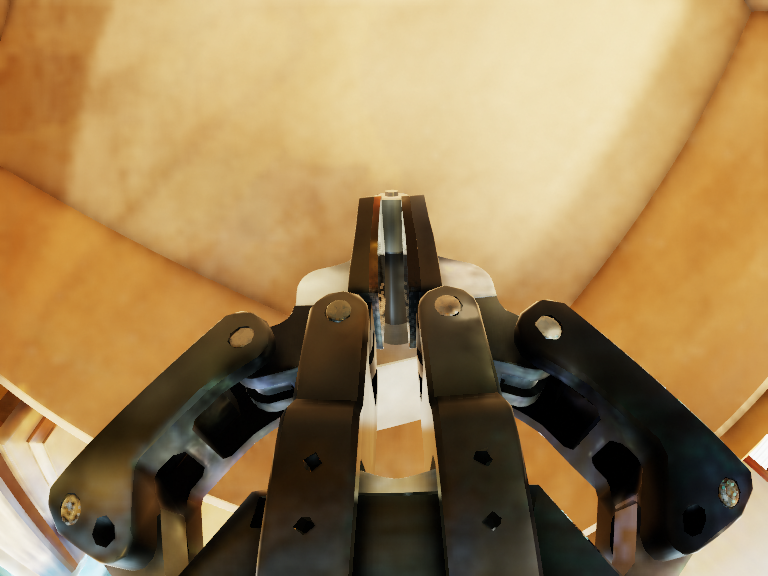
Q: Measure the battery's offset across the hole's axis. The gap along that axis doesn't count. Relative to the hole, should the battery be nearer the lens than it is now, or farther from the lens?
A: Farther
